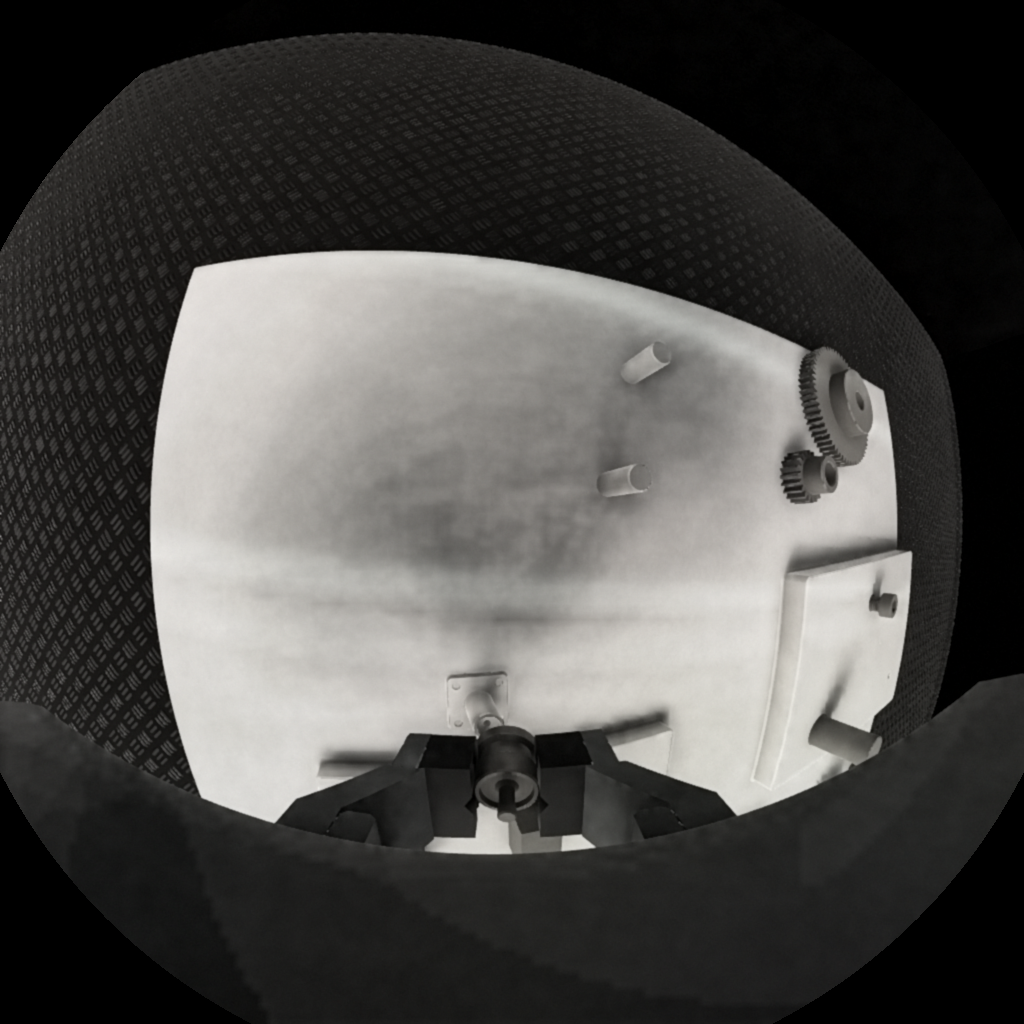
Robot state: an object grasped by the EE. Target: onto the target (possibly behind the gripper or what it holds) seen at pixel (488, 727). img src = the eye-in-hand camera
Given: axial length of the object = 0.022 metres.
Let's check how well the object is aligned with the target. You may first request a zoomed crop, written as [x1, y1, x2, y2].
[450, 680, 610, 840]
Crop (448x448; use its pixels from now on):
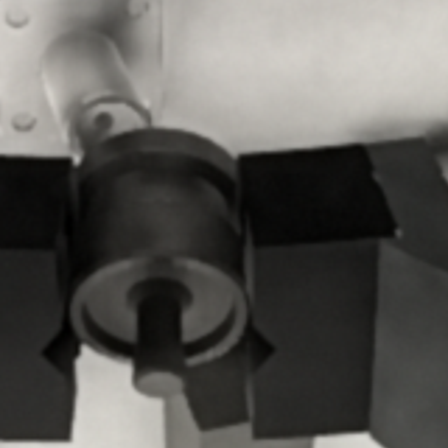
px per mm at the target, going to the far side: 9.1

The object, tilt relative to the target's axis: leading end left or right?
right

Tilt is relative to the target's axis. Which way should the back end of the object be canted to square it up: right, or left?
It should be canted right.

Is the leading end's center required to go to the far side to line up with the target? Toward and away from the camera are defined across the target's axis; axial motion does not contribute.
no

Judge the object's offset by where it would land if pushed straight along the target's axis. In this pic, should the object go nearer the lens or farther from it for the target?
Nearer
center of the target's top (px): (108, 131)
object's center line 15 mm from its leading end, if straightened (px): (207, 291)
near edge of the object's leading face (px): (127, 127)
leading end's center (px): (157, 191)

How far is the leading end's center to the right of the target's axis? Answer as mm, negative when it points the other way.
1.7

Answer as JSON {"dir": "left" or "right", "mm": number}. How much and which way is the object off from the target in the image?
{"dir": "right", "mm": 1.7}
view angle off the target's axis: 31 degrees
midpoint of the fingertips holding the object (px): (158, 220)

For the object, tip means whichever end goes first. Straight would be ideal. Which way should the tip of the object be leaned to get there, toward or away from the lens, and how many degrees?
Away from the lens, 3°

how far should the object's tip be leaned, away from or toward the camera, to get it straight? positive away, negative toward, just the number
+3°
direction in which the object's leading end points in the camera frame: [-0.02, -0.10, 0.99]
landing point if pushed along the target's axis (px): (129, 131)
